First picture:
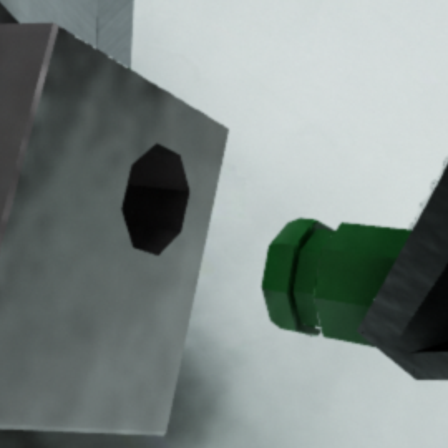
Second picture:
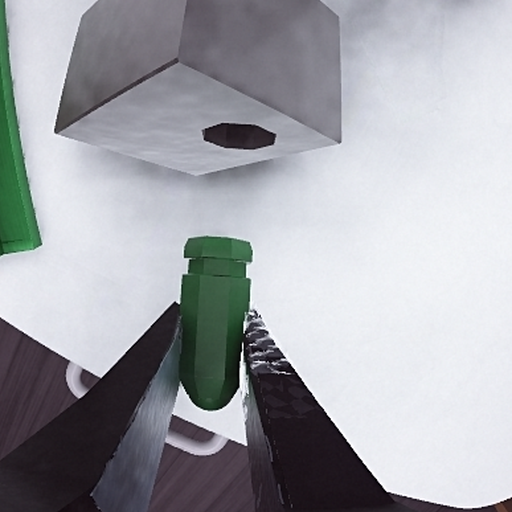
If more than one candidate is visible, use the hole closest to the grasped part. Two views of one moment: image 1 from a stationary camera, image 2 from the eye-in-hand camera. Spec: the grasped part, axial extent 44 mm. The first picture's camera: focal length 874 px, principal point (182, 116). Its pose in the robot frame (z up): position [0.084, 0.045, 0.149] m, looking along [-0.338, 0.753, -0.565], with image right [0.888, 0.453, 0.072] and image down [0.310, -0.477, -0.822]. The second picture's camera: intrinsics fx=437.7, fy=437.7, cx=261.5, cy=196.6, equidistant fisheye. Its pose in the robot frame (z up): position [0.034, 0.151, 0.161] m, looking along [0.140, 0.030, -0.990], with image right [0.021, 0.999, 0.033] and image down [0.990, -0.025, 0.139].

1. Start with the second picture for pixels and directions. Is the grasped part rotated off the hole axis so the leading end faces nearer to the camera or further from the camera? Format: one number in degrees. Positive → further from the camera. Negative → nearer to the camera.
1

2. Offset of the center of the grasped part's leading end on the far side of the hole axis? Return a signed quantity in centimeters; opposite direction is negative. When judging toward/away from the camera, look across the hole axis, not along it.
0.89

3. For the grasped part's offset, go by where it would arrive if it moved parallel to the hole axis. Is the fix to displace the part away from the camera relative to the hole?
No

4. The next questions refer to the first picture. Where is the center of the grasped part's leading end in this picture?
(286, 274)

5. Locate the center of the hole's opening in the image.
(157, 199)

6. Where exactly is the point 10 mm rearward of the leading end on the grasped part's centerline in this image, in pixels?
(345, 283)

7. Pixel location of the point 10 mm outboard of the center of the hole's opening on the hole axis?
(205, 205)

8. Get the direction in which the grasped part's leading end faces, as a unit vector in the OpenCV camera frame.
[-0.81, -0.03, 0.58]

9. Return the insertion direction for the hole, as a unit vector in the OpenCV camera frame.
[-0.82, -0.04, 0.57]

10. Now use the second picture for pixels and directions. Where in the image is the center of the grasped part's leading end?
(219, 240)

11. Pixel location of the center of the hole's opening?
(239, 137)

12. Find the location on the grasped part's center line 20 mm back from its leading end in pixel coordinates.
(214, 319)

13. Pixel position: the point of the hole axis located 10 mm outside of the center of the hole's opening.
(236, 176)

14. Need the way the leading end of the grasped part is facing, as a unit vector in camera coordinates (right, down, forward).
[0.05, -0.97, 0.24]

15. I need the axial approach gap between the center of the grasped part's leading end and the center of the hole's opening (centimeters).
2.50

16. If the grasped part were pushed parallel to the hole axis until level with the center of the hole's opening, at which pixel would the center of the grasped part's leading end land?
(226, 147)

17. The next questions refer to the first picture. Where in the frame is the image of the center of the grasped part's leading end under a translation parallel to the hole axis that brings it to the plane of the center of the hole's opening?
(159, 253)

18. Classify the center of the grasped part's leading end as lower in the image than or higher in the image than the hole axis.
lower

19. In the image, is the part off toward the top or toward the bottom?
Bottom
